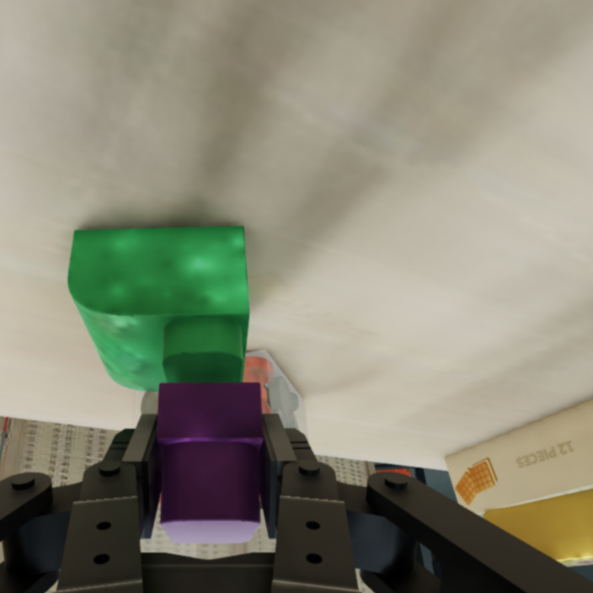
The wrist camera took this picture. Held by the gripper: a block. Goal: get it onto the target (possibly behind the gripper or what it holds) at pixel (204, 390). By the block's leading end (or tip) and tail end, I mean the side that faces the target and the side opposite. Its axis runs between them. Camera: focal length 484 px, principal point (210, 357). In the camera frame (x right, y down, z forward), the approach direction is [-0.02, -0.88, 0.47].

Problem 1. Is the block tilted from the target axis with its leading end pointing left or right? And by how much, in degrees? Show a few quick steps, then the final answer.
Leading end at (209, 417)
30 mm back along its center line: (210, 504)
If it were straight, that would be at (211, 504)
The difference has a component of 1.3 px left
At about 3.05 px/mm, that's 1.3 / 3.05 = 0.4 mm
Its tail end leans asin(0.4 / 30) = 1° that way, so its leading end points right
Answer: right, 1°

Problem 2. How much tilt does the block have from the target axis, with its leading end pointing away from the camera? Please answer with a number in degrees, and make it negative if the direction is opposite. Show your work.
If it were straight, the block would be seen about 69° from end-on
It's seen about 71° from end-on
Its tail end leans 71 - 69 = 2° away from the camera, so its leading end points toward the camera
Answer: -2

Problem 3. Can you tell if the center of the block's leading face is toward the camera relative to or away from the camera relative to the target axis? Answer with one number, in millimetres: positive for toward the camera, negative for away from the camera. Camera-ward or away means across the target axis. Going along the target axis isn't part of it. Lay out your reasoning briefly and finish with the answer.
Leading end at (209, 417), target at (204, 390)
Gap along the axis ≈ 12.1 mm
Pushed straight on, it lands at (209, 386)
Its miss has a component of 3.3 px toward the camera
Scale that way ≈ 1.11 px/mm
Offset = 3.3 / 1.11 = 3.0 mm
Answer: 3.0

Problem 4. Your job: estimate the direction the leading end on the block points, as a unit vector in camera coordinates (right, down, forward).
[-0.01, -0.89, 0.45]
